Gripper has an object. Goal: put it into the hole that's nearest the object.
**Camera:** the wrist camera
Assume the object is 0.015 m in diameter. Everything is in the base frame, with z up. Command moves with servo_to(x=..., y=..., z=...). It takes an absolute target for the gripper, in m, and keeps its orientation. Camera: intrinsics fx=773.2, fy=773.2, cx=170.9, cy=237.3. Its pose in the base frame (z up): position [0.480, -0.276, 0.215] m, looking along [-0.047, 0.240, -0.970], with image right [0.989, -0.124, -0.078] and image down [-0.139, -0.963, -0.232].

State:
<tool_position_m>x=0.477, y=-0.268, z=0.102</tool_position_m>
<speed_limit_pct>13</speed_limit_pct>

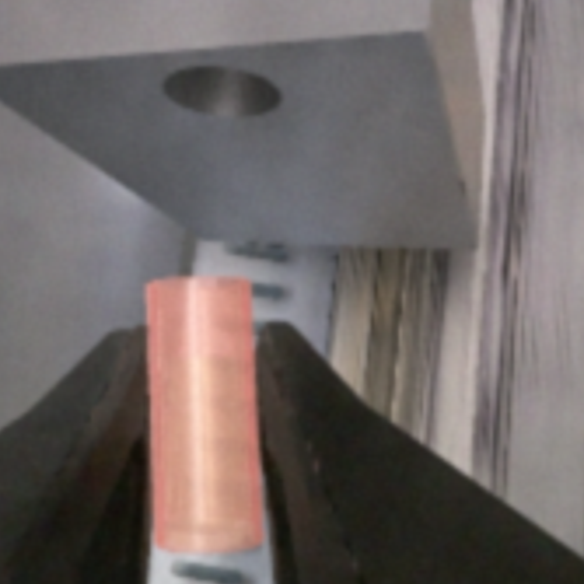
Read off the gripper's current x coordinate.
0.477
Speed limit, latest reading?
13%
